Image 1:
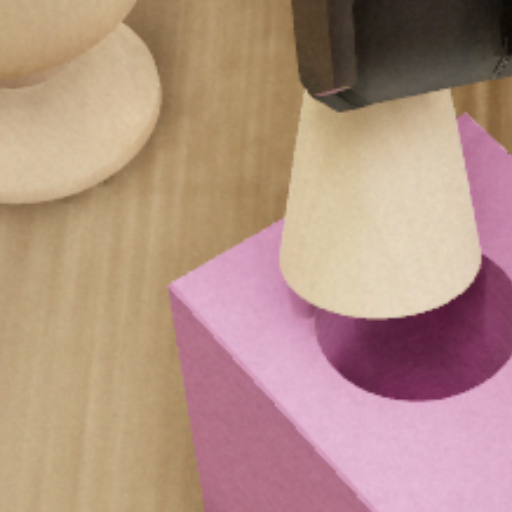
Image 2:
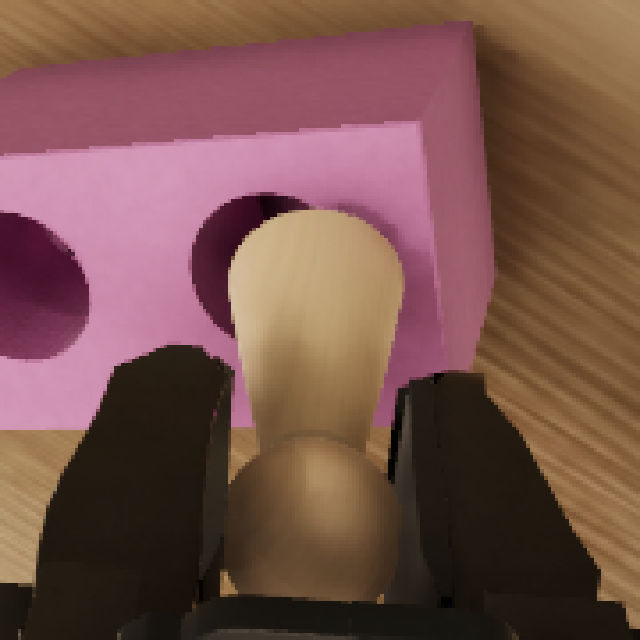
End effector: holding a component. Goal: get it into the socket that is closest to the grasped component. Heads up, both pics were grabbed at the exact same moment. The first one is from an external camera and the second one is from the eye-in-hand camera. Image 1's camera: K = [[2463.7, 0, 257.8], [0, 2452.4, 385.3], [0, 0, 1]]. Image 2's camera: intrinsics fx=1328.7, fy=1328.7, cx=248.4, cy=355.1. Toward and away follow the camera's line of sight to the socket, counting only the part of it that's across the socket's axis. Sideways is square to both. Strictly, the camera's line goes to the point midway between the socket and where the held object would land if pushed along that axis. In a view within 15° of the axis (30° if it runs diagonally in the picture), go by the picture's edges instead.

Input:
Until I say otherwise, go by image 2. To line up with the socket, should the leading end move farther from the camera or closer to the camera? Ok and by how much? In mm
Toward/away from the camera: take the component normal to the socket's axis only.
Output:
4.5 mm farther

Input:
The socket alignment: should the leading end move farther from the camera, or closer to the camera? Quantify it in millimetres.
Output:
4.5 mm farther

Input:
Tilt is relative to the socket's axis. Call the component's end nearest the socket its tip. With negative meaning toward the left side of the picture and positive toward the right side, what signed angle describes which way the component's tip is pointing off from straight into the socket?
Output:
-14°

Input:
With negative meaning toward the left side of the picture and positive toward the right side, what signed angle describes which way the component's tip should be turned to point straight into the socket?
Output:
+14°

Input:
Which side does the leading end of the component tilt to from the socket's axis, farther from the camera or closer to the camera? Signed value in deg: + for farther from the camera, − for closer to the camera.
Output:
-1

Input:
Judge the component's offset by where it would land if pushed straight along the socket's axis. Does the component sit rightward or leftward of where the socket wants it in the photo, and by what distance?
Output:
Rightward, 5.8 mm

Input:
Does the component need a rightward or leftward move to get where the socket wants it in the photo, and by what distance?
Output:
Leftward, 5.8 mm
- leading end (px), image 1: (380, 259)
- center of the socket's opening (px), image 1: (418, 317)
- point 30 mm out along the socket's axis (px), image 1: (412, 152)
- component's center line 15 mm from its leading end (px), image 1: (378, 156)
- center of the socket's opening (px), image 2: (273, 275)
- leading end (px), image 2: (315, 284)
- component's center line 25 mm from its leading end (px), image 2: (313, 392)
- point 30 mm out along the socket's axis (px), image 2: (213, 372)
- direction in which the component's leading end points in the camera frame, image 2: [0.05, -0.58, 0.81]
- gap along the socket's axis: 4.4 mm
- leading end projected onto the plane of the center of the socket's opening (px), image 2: (322, 272)
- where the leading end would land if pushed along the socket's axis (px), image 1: (381, 281)

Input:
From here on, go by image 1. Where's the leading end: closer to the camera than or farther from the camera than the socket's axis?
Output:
farther

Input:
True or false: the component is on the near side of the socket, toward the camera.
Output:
False
